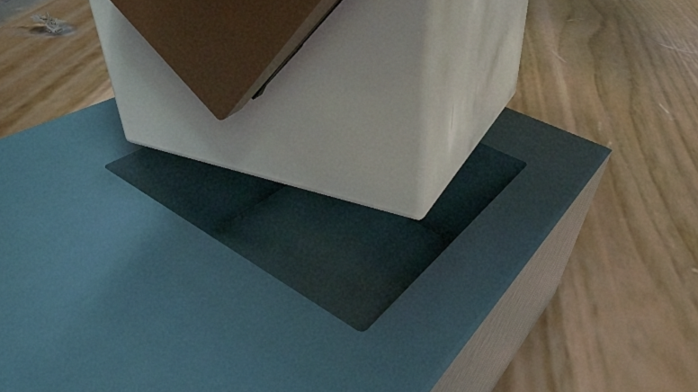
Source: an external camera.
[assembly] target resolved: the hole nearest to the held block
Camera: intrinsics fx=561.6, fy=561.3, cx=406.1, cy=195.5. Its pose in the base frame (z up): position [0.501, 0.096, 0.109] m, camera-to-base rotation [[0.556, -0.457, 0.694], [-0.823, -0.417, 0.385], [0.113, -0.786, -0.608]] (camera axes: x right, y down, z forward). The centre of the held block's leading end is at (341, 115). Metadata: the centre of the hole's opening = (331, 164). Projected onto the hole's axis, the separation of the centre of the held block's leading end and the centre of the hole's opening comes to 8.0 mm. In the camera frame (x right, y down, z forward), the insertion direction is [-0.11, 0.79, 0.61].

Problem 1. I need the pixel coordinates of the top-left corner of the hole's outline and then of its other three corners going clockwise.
(102, 166), (314, 70), (528, 163), (362, 334)

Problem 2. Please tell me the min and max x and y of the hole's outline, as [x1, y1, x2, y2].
[102, 70, 528, 334]

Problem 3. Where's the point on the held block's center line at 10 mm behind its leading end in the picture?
(339, 64)

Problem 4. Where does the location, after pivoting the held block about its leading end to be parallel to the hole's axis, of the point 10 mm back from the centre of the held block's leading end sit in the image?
(344, 66)

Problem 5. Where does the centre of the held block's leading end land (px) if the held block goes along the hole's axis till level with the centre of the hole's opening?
(339, 151)

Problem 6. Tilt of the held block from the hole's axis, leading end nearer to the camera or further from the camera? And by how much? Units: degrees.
6° nearer

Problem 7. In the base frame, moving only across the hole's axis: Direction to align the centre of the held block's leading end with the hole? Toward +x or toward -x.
-x

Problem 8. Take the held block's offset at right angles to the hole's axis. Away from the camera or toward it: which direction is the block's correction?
Toward the camera.

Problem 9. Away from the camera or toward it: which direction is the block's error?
Away from the camera.

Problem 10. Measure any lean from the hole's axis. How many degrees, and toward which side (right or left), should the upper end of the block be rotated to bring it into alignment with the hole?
4° to the right

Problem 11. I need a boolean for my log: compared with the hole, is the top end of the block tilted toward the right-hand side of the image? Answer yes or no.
no

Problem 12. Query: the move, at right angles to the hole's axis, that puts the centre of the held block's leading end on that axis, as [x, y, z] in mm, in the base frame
[-4.6, -1.9, 0.0]

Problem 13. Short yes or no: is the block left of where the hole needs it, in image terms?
No

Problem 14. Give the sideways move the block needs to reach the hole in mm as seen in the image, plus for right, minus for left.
-1.4 mm

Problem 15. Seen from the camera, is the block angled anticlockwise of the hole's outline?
Yes

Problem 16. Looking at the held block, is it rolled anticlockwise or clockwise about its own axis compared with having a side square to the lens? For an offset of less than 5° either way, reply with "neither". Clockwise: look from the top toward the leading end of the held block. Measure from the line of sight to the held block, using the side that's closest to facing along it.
clockwise

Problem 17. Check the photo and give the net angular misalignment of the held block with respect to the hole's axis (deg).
7
